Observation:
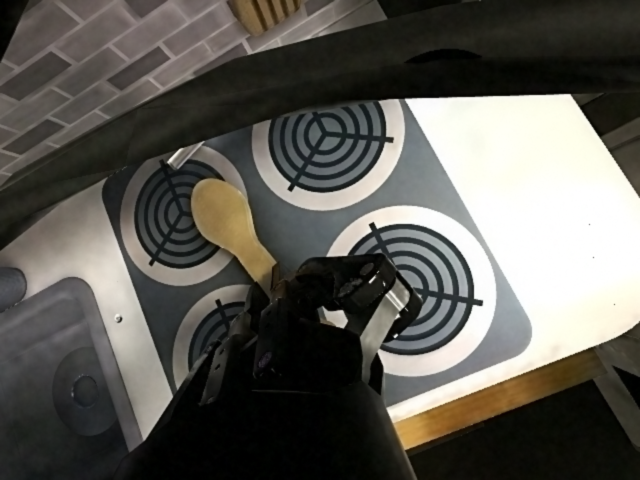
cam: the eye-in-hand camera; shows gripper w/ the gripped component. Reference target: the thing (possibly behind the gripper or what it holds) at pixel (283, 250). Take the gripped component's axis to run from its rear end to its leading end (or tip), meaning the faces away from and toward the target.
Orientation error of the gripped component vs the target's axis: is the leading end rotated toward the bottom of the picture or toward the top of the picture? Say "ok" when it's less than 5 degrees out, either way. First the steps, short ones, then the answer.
Leading end at (261, 268)
10 mm back along its center line: (255, 268)
If it were straight, that would be at (256, 268)
The difference has a component of 0.2 px toward the bottom of the picture
At about 1.46 px/mm, that's 0.2 / 1.46 = 0.1 mm
Its rear end leans asin(0.1 / 10) = 1° that way, so its leading end points toward the top of the picture
=> ok

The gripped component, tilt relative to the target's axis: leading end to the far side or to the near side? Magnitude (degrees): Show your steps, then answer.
Leading end at (261, 268)
10 mm back along its center line: (255, 268)
If it were straight, that would be at (256, 268)
The difference has a component of 0.0 px to the far side
At about 1.37 px/mm, that's 0.0 / 1.37 = 0.0 mm
Its rear end leans asin(0.0 / 10) = 0° that way
=> 0 degrees

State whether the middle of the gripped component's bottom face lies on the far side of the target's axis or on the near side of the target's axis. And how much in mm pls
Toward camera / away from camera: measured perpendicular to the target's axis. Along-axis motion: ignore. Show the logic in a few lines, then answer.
Leading end at (261, 268), target at (283, 250)
Gap along the axis ≈ 11.0 mm
Pushed straight on, it lands at (267, 267)
Its miss has a component of 16.0 px to the far side
Scale that way ≈ 1.26 px/mm
Offset = 16.0 / 1.26 = 12.7 mm
=> 12.7 mm to the far side

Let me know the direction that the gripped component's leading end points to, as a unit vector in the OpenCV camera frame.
[0.18, 0.06, 0.98]
